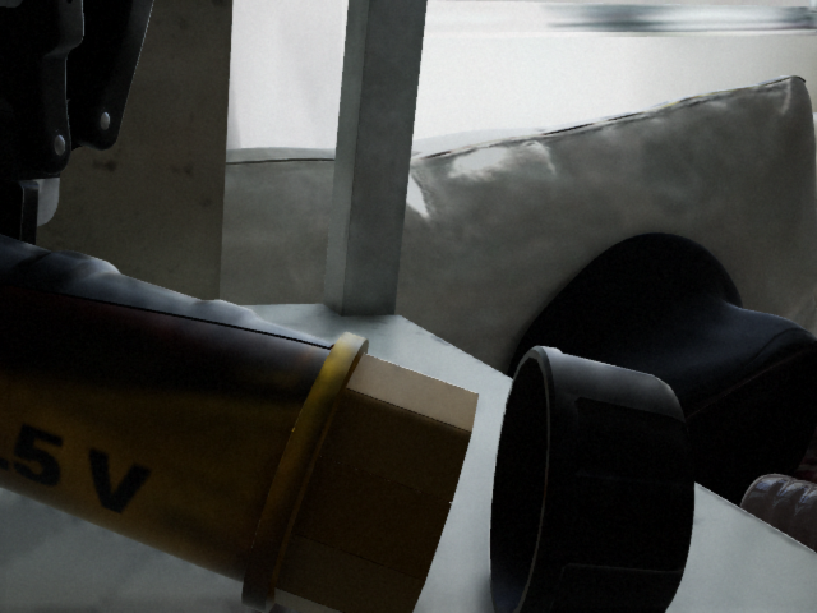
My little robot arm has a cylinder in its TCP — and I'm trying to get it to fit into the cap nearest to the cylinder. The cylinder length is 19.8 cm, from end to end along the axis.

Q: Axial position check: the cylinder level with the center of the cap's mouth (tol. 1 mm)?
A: no
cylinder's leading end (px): (436, 511)
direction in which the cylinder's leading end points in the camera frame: [0.94, 0.33, -0.04]
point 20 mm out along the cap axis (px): (410, 466)
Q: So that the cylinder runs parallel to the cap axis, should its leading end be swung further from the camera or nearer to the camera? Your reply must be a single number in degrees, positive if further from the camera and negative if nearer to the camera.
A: 1.0
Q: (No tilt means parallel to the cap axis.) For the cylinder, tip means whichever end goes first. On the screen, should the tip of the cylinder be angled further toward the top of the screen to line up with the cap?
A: Yes
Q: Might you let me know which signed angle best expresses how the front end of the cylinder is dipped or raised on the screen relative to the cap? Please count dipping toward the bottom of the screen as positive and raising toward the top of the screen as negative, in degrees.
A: +11.3°
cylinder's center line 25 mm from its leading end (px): (305, 465)
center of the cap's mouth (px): (515, 481)
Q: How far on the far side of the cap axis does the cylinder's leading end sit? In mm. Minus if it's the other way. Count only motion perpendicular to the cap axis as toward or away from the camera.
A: -5.6
